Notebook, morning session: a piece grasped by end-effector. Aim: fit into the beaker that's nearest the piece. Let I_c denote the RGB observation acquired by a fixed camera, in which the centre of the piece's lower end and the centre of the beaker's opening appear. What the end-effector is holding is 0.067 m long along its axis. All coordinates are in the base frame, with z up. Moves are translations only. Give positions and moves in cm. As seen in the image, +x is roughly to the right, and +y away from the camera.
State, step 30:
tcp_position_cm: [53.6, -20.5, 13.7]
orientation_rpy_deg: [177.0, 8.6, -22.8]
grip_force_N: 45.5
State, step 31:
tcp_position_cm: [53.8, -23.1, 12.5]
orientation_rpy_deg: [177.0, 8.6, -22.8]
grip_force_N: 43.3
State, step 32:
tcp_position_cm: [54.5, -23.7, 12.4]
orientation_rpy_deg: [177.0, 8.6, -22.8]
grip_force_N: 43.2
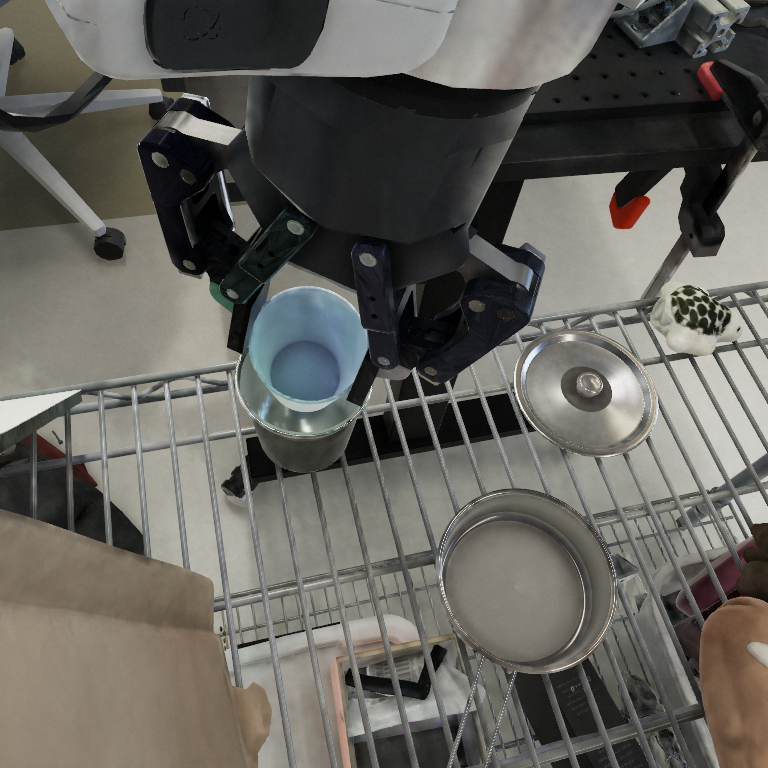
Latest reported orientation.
[177.0, 8.6, -22.8]

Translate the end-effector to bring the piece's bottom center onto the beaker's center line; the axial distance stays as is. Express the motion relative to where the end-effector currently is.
[0.0, 0.5, 0.0]
